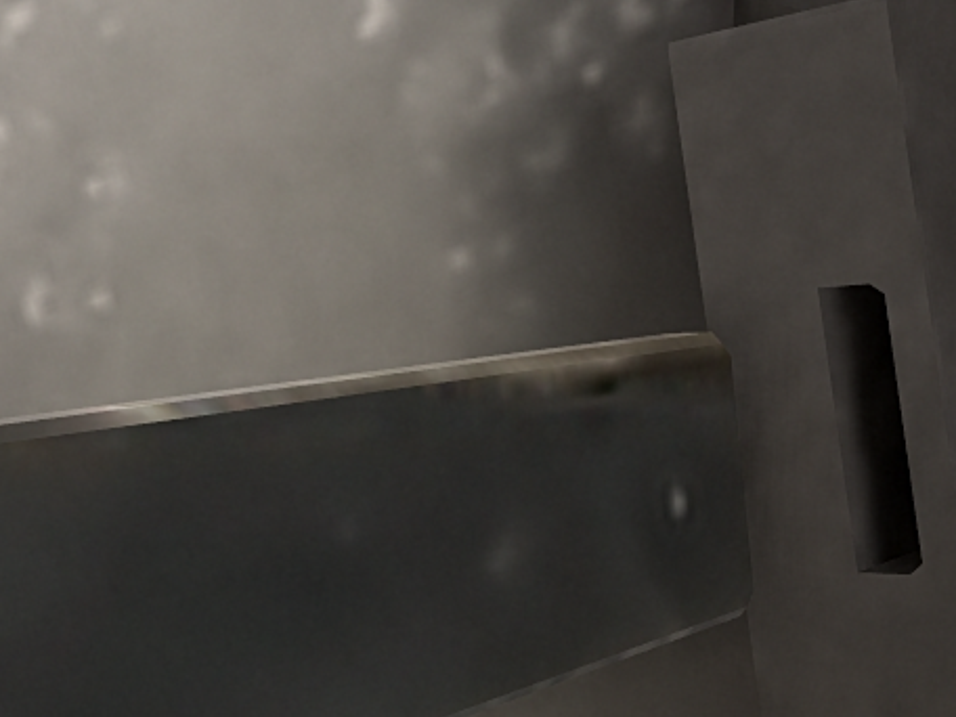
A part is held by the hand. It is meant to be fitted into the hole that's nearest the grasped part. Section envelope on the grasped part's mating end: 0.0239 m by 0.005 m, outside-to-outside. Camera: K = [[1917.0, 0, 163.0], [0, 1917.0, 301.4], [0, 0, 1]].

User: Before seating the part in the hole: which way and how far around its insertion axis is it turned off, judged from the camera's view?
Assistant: clockwise 2°
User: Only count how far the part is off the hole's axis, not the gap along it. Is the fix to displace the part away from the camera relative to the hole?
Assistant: No
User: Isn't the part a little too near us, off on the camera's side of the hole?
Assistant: No
